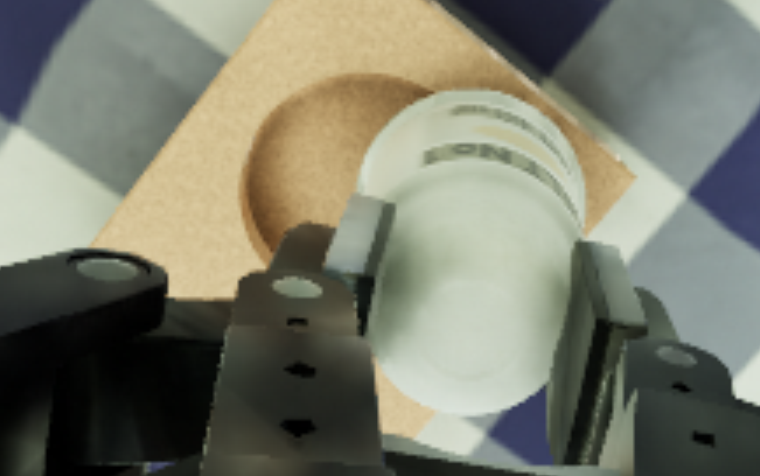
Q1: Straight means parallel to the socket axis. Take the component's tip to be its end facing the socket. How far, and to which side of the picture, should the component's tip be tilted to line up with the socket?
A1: 4° to the left
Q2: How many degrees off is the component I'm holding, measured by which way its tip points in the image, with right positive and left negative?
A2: 4°
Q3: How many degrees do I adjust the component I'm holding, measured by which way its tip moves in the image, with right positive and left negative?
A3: -4°
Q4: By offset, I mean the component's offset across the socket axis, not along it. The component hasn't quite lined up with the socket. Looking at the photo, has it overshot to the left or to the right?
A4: It has overshot to the right.
